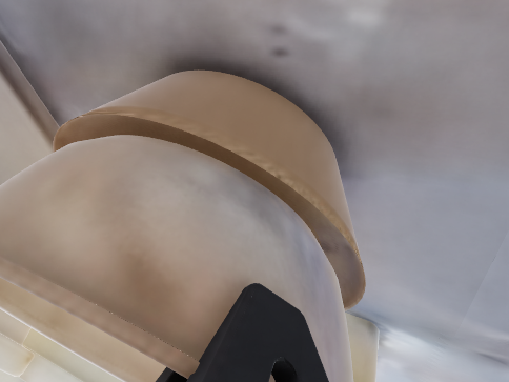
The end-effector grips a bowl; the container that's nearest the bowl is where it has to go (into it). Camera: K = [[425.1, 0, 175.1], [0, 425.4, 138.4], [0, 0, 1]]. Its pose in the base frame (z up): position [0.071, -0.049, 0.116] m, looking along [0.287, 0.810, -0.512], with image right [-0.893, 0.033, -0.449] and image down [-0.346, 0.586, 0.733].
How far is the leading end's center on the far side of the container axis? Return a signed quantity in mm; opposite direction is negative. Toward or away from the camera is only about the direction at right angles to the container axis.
-12.8
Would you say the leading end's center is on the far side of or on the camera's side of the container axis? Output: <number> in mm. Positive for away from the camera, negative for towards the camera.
-12.8
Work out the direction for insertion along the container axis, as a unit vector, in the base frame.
[0.00, 0.00, -1.00]
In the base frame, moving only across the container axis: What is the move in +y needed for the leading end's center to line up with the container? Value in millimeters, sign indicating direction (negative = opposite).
12.8
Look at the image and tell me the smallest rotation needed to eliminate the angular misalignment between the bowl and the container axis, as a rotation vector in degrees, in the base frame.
[0, 1, 0]
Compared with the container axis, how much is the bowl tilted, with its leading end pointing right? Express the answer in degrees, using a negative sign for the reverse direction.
-1
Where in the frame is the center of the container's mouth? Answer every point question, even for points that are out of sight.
(193, 226)
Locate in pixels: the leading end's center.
(192, 220)
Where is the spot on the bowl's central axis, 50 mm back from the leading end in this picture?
(130, 348)
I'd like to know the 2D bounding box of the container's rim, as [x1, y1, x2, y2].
[58, 114, 361, 309]
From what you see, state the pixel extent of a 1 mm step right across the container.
2.4
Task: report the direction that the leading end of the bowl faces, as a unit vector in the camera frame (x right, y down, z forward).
[0.43, -0.74, 0.52]
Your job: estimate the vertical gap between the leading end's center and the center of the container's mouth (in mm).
3.0 mm
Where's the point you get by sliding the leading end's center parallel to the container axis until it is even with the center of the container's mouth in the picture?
(195, 214)
